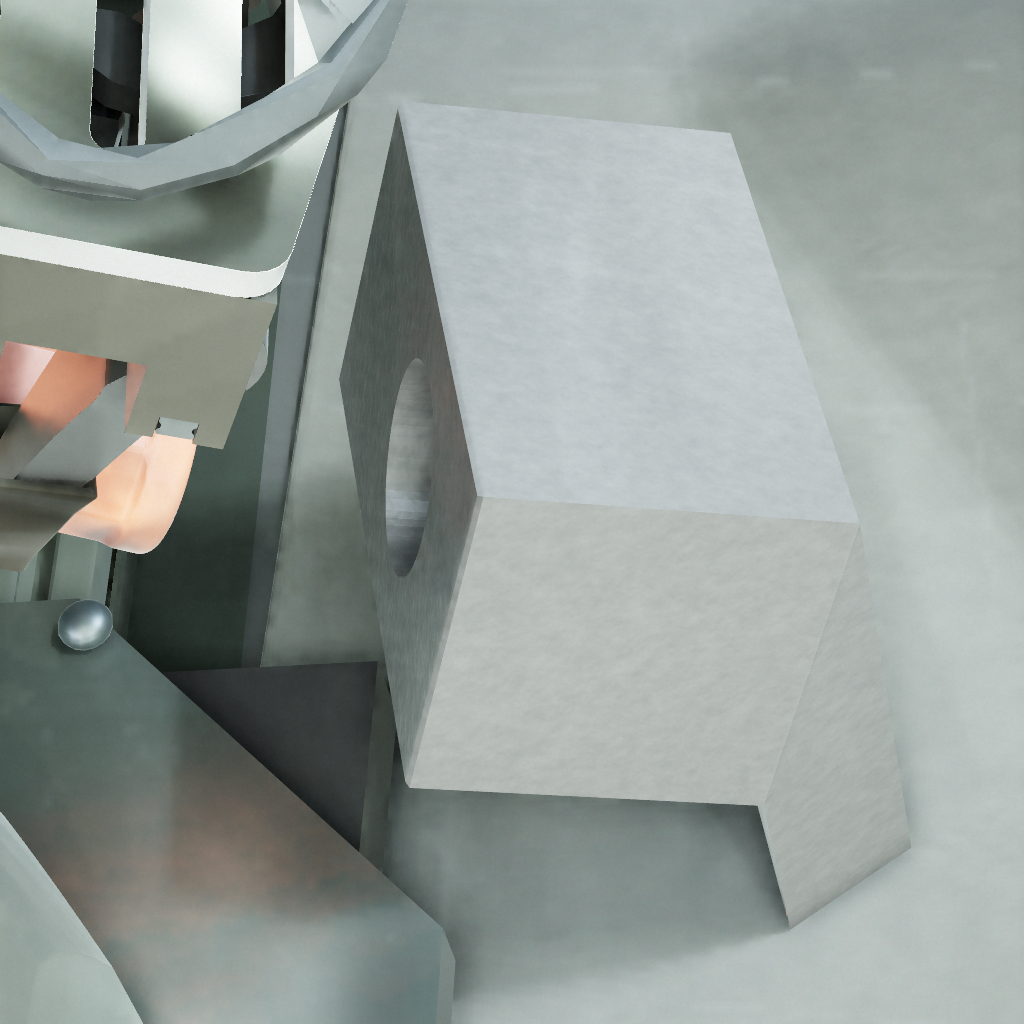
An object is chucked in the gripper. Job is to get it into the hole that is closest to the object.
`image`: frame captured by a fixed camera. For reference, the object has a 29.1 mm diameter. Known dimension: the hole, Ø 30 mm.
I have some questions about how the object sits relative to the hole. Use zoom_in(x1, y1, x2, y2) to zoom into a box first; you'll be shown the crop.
zoom_in(80, 160, 540, 620)
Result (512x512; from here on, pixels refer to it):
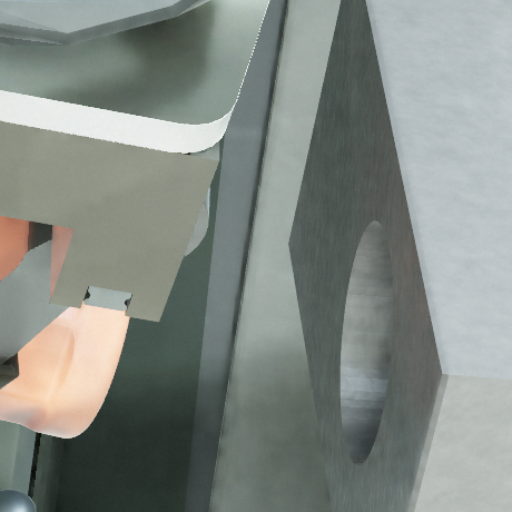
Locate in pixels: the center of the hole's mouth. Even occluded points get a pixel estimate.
(365, 343)
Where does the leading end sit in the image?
(104, 323)
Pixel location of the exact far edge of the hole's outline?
(341, 341)
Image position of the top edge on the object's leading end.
(130, 206)
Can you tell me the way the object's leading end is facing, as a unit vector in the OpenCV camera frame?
[0.93, 0.21, 0.31]
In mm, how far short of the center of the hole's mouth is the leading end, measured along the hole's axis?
32.2 mm
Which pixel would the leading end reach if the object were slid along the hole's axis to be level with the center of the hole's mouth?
(366, 342)
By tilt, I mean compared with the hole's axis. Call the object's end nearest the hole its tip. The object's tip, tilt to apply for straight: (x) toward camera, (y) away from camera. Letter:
x
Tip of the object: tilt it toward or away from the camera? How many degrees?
Toward, 5°
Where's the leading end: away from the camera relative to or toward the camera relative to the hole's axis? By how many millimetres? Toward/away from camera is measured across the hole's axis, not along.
0.0 mm
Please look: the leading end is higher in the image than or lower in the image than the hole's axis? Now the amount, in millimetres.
Higher, 0.1 mm
